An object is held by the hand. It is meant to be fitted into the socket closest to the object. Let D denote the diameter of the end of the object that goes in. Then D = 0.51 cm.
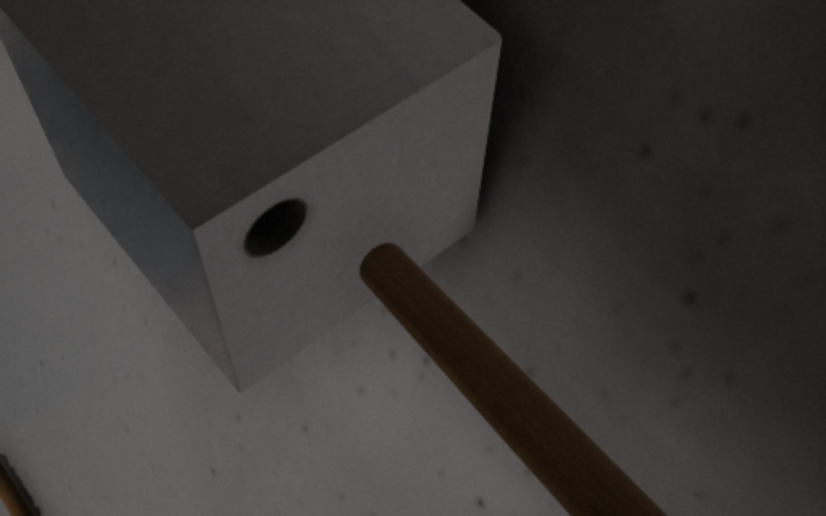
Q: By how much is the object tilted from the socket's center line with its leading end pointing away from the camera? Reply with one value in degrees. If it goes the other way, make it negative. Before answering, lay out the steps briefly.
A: Leading end at [373, 256]
20 mm back along its center line: [538, 431]
If it were straight, that would be at [540, 429]
The difference has a component of 0.7 px further from the camera
At about 2.52 px/mm, that's 0.7 / 2.52 = 0.3 mm
Its back end leans asin(0.3 / 20) = 1° that way, so its leading end points nearer to the camera
Final answer: -1
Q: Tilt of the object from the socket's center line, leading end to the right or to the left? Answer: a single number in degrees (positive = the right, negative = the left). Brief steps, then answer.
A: Leading end at [373, 256]
20 mm back along its center line: [538, 431]
If it were straight, that would be at [540, 429]
The difference has a component of 2.4 px to the left
At about 13.19 px/mm, that's 2.4 / 13.19 = 0.2 mm
Its back end leans asin(0.2 / 20) = 1° that way, so its leading end points to the right
Final answer: 1
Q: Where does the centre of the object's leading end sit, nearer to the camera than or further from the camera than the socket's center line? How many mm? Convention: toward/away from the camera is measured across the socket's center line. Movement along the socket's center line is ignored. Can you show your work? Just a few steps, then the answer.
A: Leading end at [373, 256], socket at [276, 228]
Gap along the axis ≈ 10.4 mm
Pushed straight in, it lands at [299, 178]
Its miss has a component of 20.7 px nearer to the camera
Scale that way ≈ 5.72 px/mm
Offset = 20.7 / 5.72 = 3.6 mm
Final answer: Nearer, 3.6 mm
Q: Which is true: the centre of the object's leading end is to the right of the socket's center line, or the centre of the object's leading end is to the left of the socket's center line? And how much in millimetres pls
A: Right, 4.6 mm
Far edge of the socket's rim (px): [288, 240]
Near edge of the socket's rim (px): [262, 215]
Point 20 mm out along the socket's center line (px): [417, 383]
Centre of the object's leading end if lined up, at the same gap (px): [346, 305]
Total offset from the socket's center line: 5.8 mm
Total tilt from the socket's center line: 1 deg
